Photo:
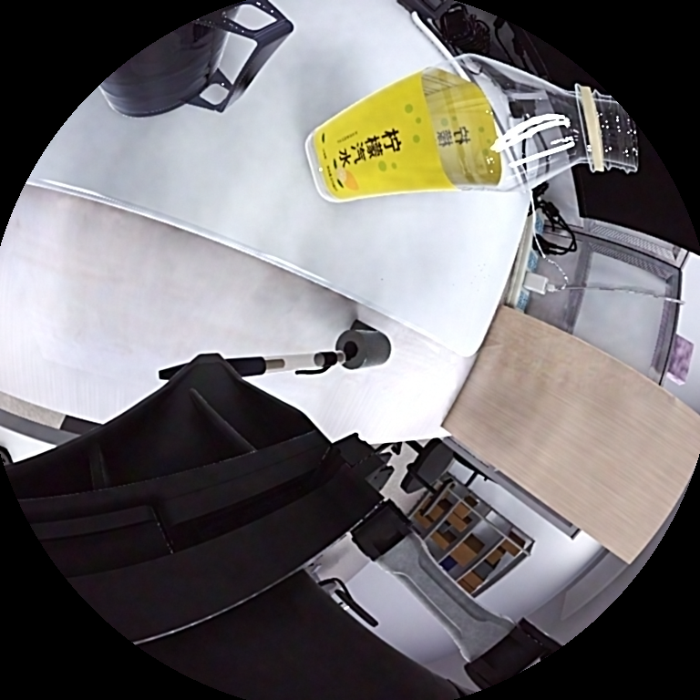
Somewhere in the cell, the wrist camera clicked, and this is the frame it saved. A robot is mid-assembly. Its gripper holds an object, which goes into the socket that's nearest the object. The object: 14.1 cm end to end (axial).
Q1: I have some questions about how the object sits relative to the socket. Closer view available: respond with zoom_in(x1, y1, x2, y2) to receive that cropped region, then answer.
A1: zoom_in(280, 310, 380, 410)
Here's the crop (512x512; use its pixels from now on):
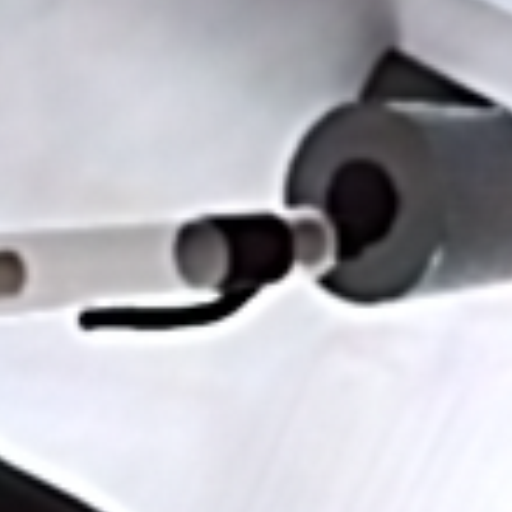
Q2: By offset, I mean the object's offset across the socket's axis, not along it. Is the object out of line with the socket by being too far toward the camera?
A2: Yes
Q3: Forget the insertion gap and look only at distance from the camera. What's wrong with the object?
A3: Too close to the camera.
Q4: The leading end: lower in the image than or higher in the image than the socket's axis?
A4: lower
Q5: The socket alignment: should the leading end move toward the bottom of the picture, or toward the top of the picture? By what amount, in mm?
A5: up, 5.5 mm
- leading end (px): [349, 239]
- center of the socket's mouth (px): [360, 204]
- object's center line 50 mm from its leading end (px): [113, 262]
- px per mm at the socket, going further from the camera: 4.9
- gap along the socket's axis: 7.7 mm
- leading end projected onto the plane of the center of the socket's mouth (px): [377, 236]
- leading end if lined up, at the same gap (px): [332, 206]
